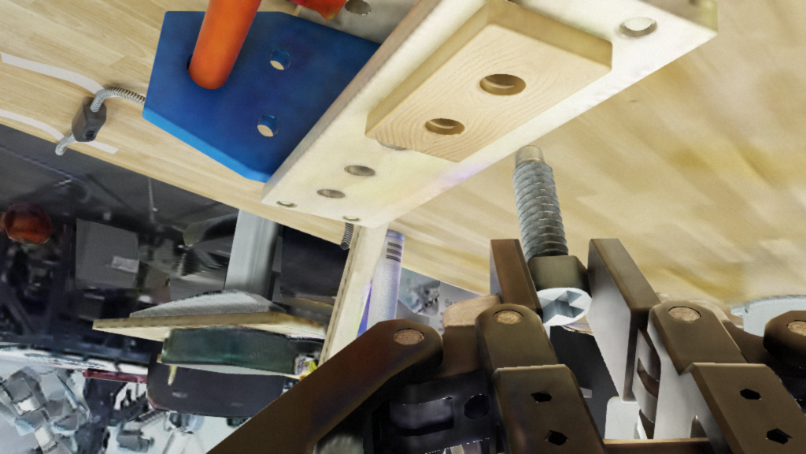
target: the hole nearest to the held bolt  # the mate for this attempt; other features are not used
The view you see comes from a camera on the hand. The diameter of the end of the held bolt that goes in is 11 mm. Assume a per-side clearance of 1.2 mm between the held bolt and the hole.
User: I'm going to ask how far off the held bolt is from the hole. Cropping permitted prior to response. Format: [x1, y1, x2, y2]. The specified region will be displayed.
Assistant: [380, 50, 680, 350]
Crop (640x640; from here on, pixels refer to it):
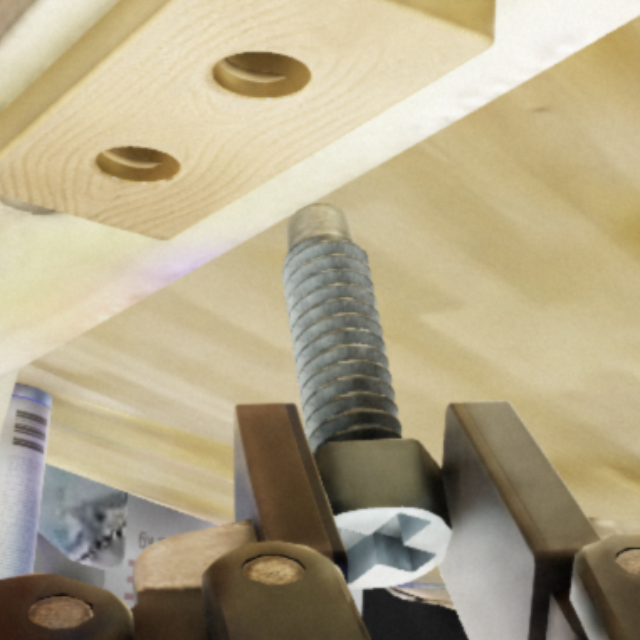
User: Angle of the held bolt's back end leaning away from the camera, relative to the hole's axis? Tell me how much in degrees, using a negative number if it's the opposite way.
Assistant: -20
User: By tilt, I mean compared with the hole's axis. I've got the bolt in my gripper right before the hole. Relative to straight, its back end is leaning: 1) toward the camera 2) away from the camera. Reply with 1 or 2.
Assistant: 1
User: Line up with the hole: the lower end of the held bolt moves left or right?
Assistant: Left
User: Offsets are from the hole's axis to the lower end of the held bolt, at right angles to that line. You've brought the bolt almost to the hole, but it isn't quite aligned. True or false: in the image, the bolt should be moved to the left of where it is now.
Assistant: True
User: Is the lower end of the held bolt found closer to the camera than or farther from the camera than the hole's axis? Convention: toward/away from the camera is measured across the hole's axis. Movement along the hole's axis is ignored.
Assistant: Farther
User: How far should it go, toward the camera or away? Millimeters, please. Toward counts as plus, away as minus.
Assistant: +1.1 mm
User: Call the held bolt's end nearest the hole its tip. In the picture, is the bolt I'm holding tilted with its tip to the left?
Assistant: Yes
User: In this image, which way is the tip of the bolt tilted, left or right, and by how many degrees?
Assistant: Left, 9 degrees
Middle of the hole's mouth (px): [261, 76]
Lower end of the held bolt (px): [316, 222]
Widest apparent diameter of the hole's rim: 99 px
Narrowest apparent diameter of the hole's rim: 47 px
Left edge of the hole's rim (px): [211, 75]
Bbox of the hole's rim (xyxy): [212, 52, 310, 99]
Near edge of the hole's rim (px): [261, 52]
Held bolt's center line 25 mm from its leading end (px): [342, 369]
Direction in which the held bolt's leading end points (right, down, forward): [-0.02, -0.80, 0.61]
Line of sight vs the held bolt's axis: 48 deg
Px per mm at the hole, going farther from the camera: 3.5
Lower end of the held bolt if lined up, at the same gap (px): [250, 215]
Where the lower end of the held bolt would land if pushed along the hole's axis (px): [325, 83]
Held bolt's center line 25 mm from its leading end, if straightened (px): [305, 400]
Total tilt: 22 deg
